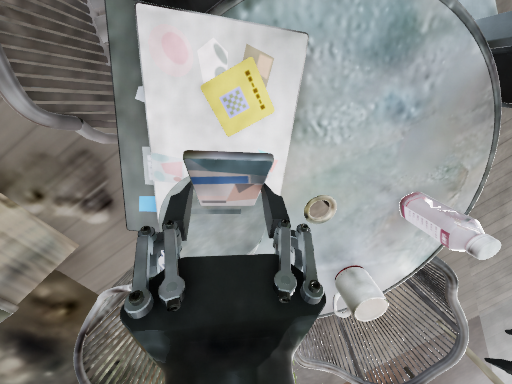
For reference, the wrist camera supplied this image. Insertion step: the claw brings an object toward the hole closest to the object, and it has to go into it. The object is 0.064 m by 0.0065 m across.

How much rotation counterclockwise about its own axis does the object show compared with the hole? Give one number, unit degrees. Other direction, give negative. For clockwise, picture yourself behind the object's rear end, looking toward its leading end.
1
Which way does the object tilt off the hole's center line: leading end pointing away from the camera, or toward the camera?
away
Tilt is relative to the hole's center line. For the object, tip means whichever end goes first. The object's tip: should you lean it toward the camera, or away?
toward
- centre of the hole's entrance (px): [215, 211]
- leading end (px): [227, 203]
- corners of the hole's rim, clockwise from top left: [189, 208], [241, 208], [241, 214], [188, 214]
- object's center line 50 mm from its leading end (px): [228, 187]
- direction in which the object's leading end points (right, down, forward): [-0.15, 0.36, 0.92]
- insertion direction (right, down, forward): [-0.12, 0.52, 0.84]
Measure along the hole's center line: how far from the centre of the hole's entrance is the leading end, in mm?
Can't tell exactly from this far: roughly 12 to 39 mm. A closer look would help.
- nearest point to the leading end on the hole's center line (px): [214, 202]
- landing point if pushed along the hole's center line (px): [227, 211]
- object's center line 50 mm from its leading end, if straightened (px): [227, 179]
